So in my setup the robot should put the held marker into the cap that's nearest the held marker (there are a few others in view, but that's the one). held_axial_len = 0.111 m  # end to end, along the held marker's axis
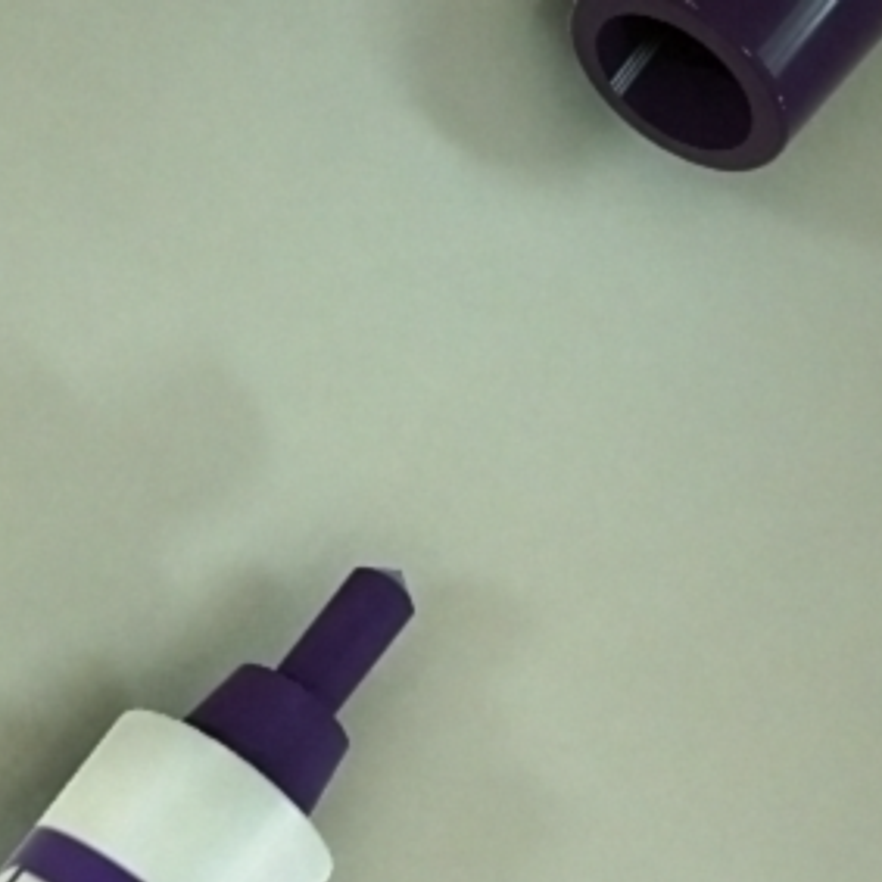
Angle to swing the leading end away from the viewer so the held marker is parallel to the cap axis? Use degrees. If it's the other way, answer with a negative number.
-13
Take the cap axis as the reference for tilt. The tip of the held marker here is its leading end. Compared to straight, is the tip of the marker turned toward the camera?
No
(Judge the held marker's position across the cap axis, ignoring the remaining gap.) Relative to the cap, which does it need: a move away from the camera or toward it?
toward
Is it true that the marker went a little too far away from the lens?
Yes
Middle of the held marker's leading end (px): (400, 569)
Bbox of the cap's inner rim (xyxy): [596, 13, 752, 150]
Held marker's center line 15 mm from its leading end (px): (265, 744)
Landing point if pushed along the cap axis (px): (709, 169)
